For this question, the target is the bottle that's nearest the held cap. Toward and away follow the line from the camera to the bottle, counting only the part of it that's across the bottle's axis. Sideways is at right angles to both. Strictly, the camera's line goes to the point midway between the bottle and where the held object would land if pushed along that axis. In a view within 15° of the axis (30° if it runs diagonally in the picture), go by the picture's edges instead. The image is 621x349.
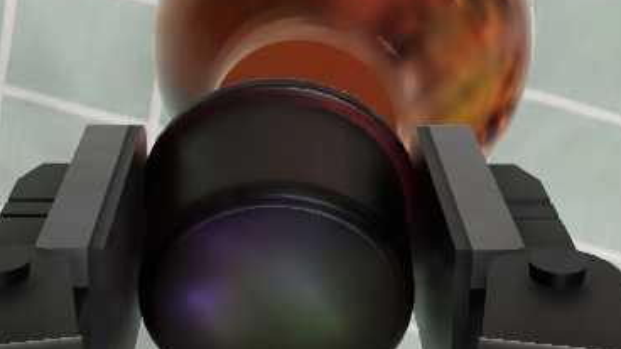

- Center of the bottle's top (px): [302, 130]
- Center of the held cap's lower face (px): [279, 195]
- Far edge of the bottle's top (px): [269, 210]
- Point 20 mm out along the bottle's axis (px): [279, 187]
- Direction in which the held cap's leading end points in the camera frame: [0.03, -0.47, 0.88]
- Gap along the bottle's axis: 22.1 mm
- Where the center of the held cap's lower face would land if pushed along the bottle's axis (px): [305, 131]
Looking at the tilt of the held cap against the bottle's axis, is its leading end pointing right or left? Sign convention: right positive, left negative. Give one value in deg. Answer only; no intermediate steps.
-12
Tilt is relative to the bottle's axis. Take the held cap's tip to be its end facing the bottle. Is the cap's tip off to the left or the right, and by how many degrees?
The left, 12°
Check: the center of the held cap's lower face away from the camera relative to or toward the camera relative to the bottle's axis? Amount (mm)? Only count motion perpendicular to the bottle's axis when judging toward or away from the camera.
0.0 mm
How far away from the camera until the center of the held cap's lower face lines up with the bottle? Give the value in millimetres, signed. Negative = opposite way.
0.0
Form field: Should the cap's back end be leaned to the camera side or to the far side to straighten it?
The back end should be leaned 8° to the camera side.
